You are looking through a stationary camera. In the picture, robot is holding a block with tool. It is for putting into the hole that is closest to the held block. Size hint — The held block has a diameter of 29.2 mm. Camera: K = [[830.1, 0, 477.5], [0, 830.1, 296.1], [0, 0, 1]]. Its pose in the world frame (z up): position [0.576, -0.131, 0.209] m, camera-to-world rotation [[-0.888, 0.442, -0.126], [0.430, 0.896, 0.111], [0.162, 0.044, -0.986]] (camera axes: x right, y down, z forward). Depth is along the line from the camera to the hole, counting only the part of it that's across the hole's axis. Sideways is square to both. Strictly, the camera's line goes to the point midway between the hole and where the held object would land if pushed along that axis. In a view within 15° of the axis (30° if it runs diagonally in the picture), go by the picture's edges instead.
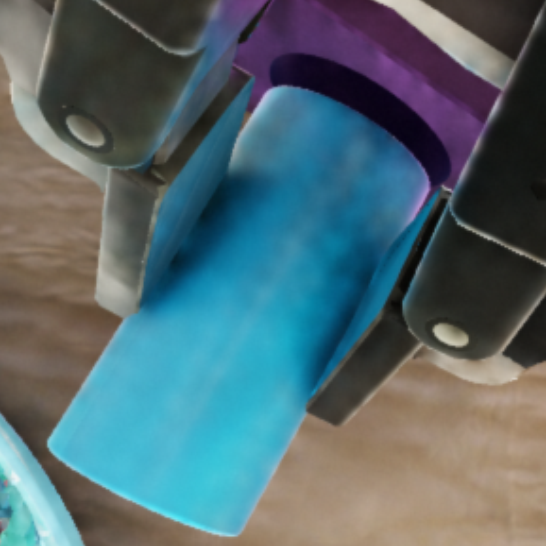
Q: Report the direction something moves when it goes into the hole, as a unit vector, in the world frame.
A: [-0.81, -0.54, -0.25]
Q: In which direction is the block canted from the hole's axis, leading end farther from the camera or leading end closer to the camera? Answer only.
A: closer
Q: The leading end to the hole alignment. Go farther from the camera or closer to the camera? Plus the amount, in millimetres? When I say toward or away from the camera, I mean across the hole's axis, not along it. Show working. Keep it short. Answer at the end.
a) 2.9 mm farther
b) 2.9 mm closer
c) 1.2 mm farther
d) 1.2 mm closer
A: Leading end at (349, 143), hole at (360, 125)
Gap along the axis ≈ 2.4 mm
Pushed straight in, it lands at (356, 131)
Its miss has a component of 7.0 px farther from the camera
Scale that way ≈ 2.44 px/mm
Offset = 7.0 / 2.44 = 2.9 mm
So: b
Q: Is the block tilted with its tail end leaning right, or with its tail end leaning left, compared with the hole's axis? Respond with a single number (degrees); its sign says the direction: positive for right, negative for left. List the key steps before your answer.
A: Leading end at (349, 143)
50 mm back along its center line: (182, 428)
If it were straight, that would be at (175, 425)
The difference has a component of 7.4 px right
At about 7.21 px/mm, that's 7.4 / 7.21 = 1.0 mm
Its tail end leans asin(1.0 / 50) = 1° that way, so its leading end points left
So: 1
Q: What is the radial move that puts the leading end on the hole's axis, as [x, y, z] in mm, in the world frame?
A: [-0.7, -0.3, 2.8]
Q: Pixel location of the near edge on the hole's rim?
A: (383, 87)
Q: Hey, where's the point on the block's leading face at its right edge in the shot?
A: (428, 191)
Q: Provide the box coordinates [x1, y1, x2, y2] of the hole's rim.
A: [269, 53, 450, 186]
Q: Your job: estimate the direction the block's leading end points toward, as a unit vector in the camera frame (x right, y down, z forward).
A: [0.44, -0.86, 0.24]
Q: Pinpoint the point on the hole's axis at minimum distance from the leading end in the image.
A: (352, 137)
